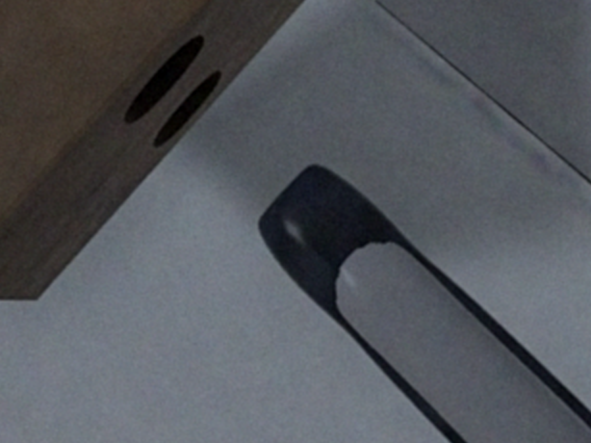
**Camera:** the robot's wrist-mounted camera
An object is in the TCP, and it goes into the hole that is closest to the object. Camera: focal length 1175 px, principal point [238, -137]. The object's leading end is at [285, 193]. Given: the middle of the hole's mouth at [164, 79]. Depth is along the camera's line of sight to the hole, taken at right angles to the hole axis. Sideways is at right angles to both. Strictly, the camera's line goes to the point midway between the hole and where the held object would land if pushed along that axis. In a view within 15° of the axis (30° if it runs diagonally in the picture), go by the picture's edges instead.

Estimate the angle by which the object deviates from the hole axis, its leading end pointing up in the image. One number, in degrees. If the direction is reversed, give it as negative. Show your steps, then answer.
Leading end at [285, 193]
20 mm back along its center line: [442, 349]
If it were straight, that would be at [447, 342]
The difference has a component of 8.6 px down in the image
At about 11.06 px/mm, that's 8.6 / 11.06 = 0.8 mm
Its rear end leans asin(0.8 / 20) = 2° that way, so its leading end points up in the image
Answer: 2
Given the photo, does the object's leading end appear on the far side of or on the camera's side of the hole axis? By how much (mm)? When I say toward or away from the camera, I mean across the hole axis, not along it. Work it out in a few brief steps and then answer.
Leading end at [285, 193], hole at [164, 79]
Gap along the axis ≈ 16.4 mm
Pushed straight in, it lands at [164, 81]
Its miss has a component of 0.9 px away from the camera
Scale that way ≈ 2.23 px/mm
Offset = 0.9 / 2.23 = 0.4 mm
Answer: far side, 0.4 mm
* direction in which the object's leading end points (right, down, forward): [-0.71, -0.62, 0.33]
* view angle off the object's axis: 83 degrees
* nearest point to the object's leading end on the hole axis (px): [286, 191]
